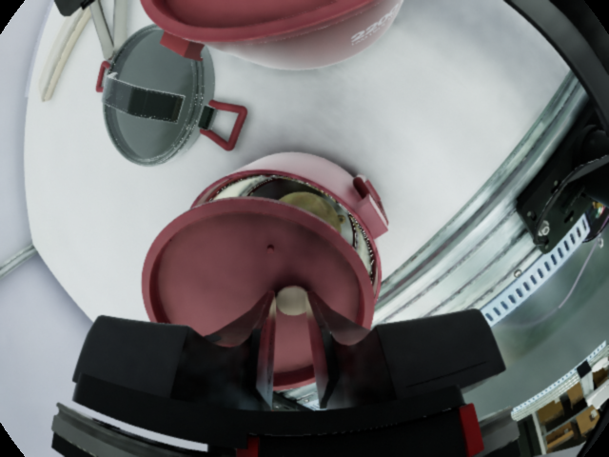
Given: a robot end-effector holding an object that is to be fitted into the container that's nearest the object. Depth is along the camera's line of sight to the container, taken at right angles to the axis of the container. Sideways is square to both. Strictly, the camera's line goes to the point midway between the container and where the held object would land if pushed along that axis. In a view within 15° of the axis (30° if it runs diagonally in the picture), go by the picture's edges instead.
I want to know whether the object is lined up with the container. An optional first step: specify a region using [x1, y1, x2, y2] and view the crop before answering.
[110, 77, 490, 457]
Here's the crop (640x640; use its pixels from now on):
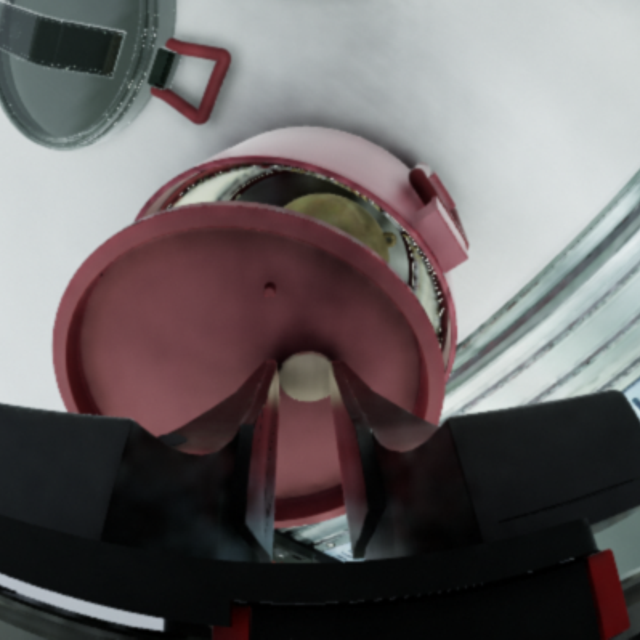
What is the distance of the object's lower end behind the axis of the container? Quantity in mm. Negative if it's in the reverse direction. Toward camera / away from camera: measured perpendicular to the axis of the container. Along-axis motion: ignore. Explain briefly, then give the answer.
Leading end at (243, 387), container at (270, 338)
Gap along the axis ≈ 18.8 mm
Pushed straight in, it lands at (259, 357)
Its miss has a component of 22.1 px away from the viewer
Scale that way ≈ 1.79 px/mm
Offset = 22.1 / 1.79 = 12.3 mm
=> +12.3
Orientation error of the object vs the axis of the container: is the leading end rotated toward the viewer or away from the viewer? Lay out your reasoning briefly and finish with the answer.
If it were straight, the object would be seen about 49° from end-on
It's seen about 38° from end-on
Its tail end leans 49 - 38 = 11° toward the viewer, so its leading end points away from the viewer
=> away
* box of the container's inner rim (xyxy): [124, 163, 450, 451]
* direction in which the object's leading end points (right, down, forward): [-0.04, -0.32, 0.95]
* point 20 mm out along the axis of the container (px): (252, 370)
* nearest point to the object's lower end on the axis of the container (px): (253, 367)
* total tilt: 15°
